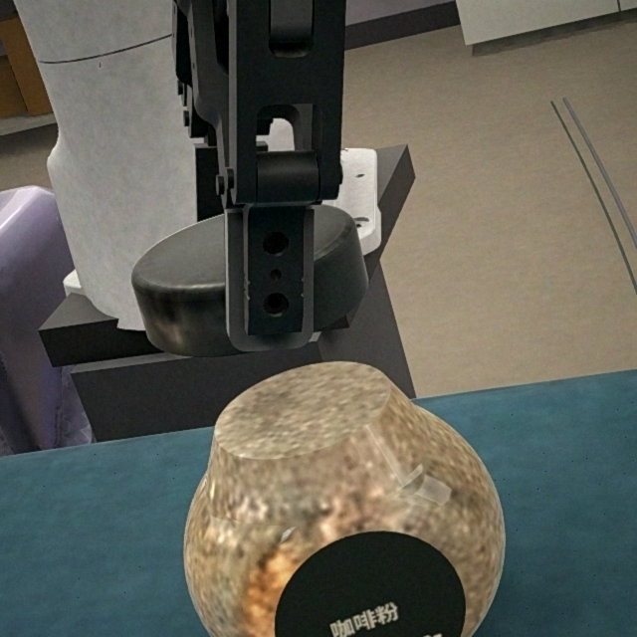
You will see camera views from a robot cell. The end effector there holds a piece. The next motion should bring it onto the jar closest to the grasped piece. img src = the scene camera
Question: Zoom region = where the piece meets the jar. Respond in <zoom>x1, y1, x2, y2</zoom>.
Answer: <zoom>50, 160, 420, 530</zoom>
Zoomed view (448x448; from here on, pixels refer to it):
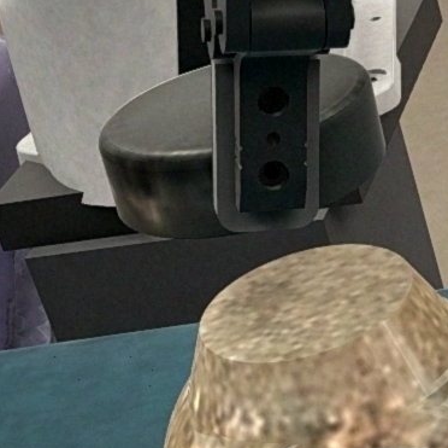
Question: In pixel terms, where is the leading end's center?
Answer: (251,175)
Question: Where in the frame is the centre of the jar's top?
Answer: (305,300)
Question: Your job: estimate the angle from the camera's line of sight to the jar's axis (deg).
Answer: 63
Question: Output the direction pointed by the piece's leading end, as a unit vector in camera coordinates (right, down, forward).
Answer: [0.21, 0.90, 0.39]
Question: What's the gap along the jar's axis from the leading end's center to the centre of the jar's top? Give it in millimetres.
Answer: 34 mm
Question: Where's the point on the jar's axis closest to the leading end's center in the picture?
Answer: (267,177)
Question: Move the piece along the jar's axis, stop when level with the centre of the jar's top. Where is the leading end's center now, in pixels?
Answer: (289,297)
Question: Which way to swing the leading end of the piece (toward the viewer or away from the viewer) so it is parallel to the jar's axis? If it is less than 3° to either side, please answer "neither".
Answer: neither
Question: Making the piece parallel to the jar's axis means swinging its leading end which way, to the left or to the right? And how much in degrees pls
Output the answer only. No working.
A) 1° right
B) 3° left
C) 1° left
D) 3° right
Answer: D
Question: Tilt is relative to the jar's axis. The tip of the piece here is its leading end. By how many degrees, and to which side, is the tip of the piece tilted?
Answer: 3° to the left
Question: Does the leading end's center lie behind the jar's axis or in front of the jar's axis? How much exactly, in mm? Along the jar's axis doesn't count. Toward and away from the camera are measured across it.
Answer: 4 mm behind
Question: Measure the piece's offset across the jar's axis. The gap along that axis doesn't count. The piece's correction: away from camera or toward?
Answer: Toward the camera.
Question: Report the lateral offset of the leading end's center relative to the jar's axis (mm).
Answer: 5
